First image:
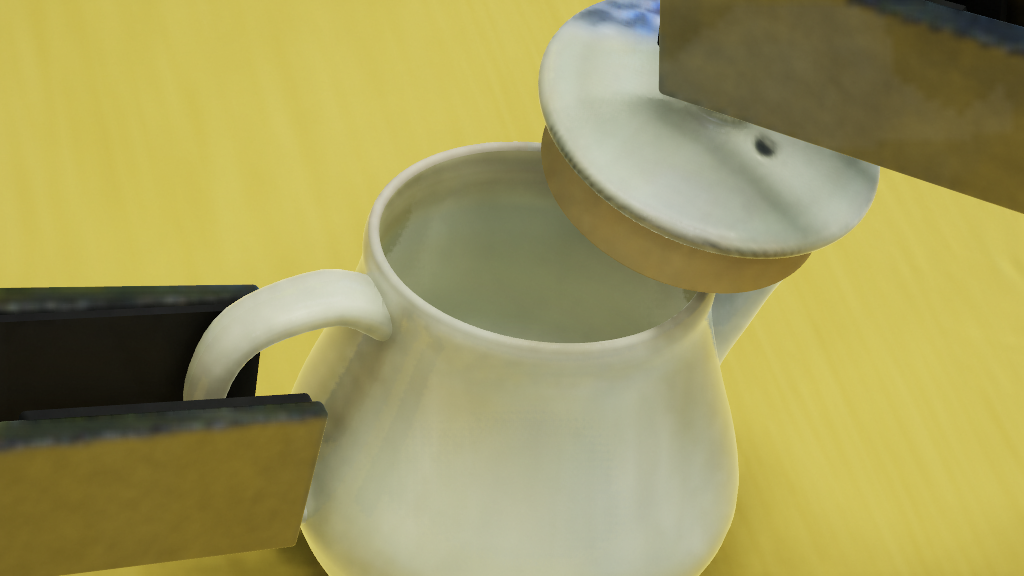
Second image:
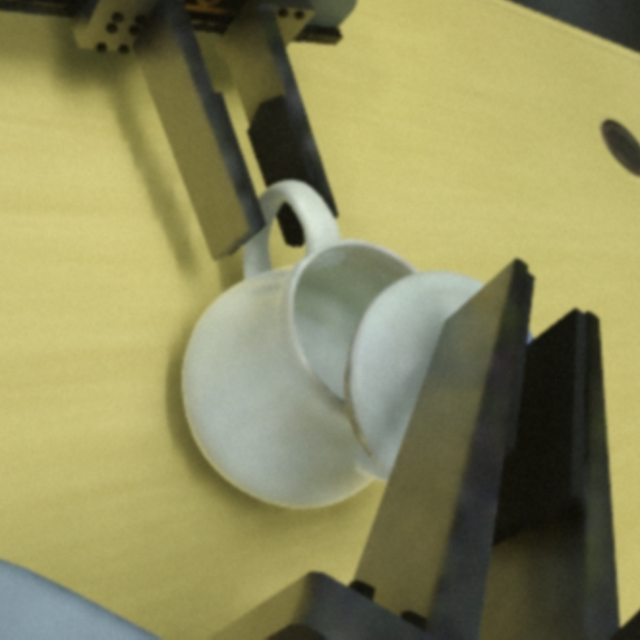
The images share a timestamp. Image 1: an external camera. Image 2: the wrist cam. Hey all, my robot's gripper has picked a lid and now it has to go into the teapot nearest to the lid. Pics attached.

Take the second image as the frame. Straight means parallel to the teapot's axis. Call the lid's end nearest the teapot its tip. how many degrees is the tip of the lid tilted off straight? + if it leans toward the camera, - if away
-13°
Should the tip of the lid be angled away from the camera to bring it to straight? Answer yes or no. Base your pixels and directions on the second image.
no
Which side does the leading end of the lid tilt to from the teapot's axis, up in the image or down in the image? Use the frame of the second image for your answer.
up
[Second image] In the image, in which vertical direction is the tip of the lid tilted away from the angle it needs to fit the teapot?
Up
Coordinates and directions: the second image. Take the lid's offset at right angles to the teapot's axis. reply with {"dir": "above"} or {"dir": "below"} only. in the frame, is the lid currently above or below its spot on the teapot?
{"dir": "below"}
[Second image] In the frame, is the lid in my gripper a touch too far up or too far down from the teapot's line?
down
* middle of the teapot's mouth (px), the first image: [543, 239]
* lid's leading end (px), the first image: [680, 184]
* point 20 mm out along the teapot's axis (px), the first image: [557, 146]
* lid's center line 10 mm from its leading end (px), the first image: [699, 145]
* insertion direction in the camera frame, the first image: [-0.12, 0.80, 0.59]
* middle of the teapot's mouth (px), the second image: [378, 324]
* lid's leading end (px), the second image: [426, 390]
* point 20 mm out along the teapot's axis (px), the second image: [414, 297]
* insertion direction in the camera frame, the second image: [-0.58, 0.51, 0.64]
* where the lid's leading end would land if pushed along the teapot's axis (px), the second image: [409, 400]
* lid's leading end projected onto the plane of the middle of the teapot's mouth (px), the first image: [673, 225]
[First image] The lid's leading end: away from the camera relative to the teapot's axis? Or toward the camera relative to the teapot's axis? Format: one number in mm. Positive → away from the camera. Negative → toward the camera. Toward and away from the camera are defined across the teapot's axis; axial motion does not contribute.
11
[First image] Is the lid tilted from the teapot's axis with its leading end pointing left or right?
left
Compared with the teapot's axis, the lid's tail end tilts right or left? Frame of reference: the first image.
right
